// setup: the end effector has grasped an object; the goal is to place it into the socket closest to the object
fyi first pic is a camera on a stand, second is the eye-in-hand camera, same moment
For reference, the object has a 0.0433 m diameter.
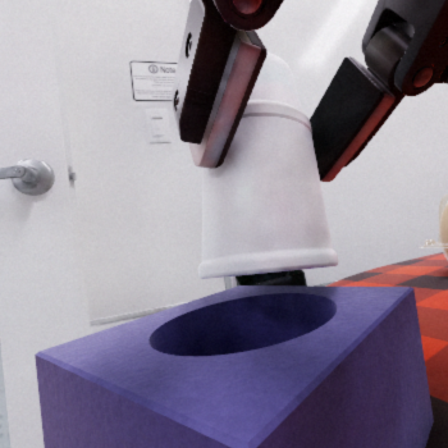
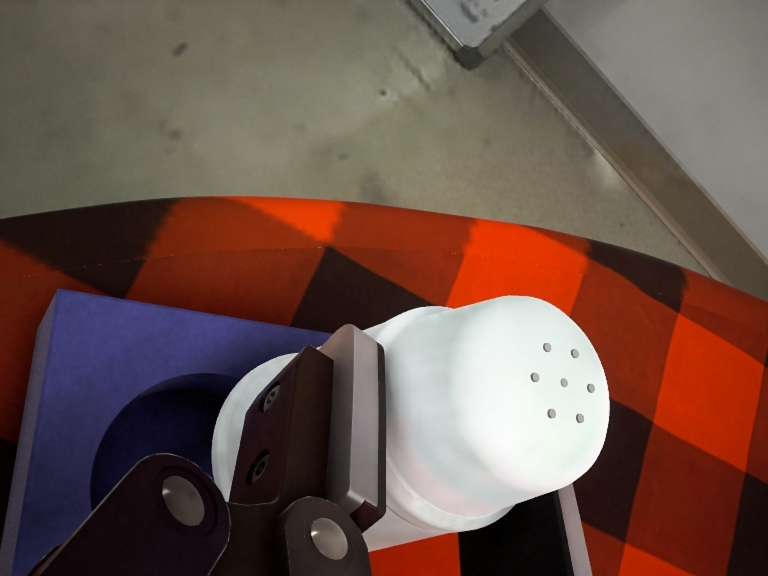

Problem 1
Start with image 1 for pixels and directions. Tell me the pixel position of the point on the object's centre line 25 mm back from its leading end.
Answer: x=263, y=195
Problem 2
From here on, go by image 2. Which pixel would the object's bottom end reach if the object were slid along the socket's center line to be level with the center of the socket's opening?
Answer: x=295, y=462
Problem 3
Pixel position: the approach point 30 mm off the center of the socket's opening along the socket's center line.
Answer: x=255, y=470
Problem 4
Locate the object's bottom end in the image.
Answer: x=308, y=458
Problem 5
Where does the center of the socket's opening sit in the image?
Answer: x=207, y=483
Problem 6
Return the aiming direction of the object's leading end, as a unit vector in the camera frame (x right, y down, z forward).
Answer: [-0.56, 0.29, 0.77]
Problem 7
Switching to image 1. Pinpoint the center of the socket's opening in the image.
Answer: x=246, y=315
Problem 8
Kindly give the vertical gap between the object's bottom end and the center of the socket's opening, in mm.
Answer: 8
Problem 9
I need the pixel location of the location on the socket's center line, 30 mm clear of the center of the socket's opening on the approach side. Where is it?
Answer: x=231, y=198
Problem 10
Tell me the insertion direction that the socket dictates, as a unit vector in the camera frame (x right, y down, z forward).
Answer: [0.13, 0.99, -0.04]
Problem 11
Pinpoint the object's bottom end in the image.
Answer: x=269, y=272
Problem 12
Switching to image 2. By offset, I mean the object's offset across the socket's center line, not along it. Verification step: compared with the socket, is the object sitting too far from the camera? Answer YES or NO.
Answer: YES
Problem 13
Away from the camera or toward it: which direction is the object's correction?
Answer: Toward the camera.
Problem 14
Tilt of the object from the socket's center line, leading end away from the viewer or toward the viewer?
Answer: toward
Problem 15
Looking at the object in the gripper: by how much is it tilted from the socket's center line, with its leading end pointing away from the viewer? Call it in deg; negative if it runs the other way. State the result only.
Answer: -8
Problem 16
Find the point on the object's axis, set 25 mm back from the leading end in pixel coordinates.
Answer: x=376, y=438
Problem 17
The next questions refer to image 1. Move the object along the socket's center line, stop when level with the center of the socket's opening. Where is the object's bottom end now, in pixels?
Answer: x=273, y=296
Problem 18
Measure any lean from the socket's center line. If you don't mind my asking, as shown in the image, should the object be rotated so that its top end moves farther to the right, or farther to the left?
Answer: Its top end should move 3° farther to the left.
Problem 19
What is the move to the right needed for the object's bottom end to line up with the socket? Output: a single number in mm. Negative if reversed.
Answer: -8
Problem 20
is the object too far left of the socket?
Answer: no
